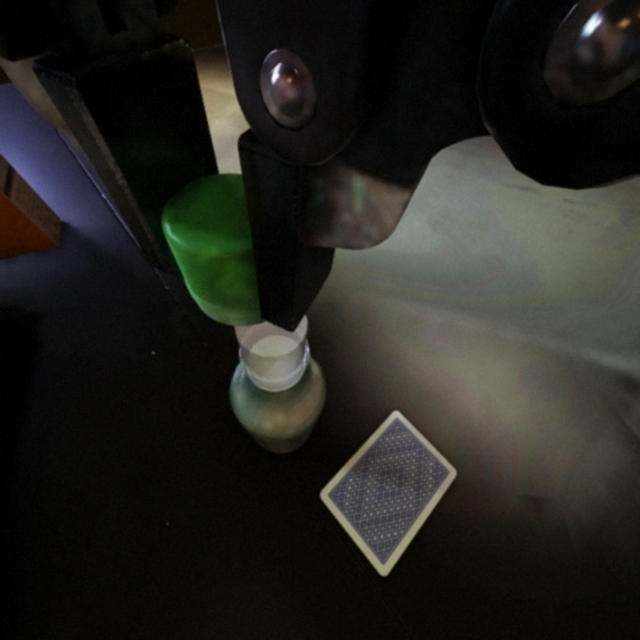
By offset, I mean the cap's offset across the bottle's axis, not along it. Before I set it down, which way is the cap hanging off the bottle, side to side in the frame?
Left
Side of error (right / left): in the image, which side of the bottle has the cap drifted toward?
Left
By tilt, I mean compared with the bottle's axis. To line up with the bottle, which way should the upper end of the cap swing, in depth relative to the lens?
Toward the lens
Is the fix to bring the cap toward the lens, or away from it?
Toward the lens, 6 mm.
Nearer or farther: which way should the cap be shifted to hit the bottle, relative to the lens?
Nearer
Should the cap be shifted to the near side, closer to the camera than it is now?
Yes
